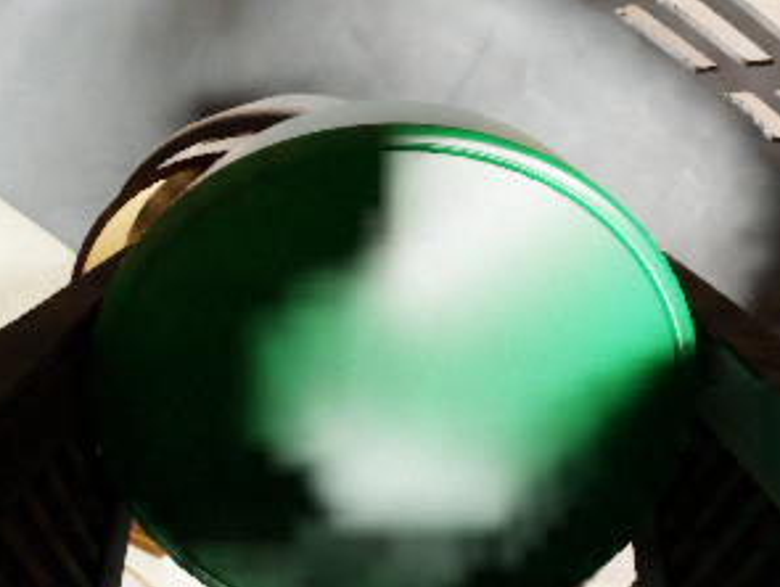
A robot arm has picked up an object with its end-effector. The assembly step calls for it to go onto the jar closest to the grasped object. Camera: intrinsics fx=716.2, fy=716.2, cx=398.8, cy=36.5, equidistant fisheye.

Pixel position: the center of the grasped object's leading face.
(392, 356)
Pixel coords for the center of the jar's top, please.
(254, 347)
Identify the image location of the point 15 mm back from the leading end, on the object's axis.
(394, 412)
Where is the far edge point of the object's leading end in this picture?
(348, 546)
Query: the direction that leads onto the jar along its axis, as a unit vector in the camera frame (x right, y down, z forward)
[-0.03, 0.02, 1.00]
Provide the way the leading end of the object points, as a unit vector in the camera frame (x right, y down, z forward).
[-0.03, 0.00, 1.00]
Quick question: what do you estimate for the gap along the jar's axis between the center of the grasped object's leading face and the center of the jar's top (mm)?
10 mm
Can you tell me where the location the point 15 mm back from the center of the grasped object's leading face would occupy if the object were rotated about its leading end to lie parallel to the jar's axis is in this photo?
(395, 410)
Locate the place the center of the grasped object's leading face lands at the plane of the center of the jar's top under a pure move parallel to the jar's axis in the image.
(390, 326)
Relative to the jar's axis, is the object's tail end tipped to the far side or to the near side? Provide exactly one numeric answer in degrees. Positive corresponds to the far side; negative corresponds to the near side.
+1
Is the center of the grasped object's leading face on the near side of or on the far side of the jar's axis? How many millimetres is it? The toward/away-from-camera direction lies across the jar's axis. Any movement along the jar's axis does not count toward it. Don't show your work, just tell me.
near side, 7 mm
